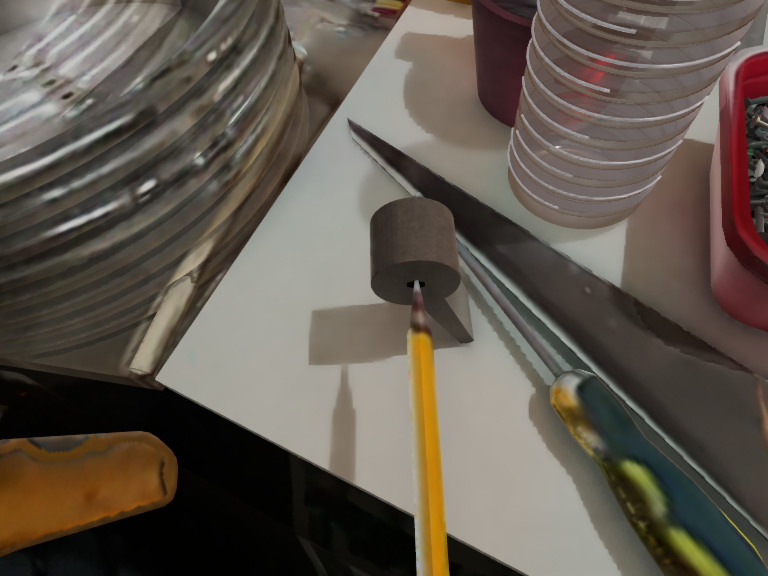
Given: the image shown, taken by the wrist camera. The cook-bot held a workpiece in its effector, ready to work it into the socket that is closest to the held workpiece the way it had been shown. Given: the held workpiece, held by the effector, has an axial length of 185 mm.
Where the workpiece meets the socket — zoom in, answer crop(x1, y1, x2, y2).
crop(370, 240, 470, 340)
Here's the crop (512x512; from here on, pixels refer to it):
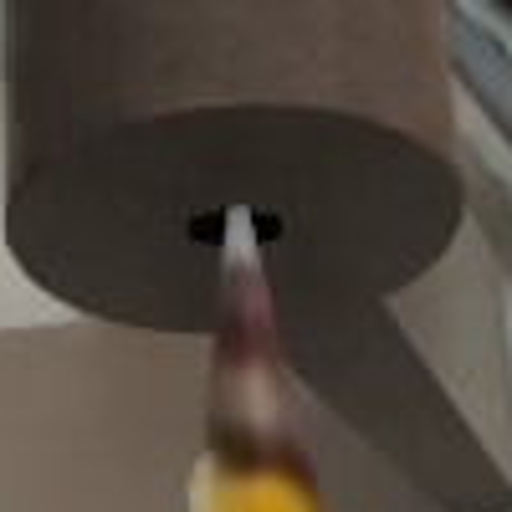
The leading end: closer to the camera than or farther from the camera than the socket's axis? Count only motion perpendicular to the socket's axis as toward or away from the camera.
Closer
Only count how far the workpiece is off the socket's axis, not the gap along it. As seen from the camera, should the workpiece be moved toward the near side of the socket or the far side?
far
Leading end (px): [237, 210]
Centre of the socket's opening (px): [234, 228]
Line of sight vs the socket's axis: 59.9 degrees
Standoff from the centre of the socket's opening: 1.8 mm
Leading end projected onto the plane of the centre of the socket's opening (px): [236, 192]
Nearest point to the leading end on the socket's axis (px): [235, 246]
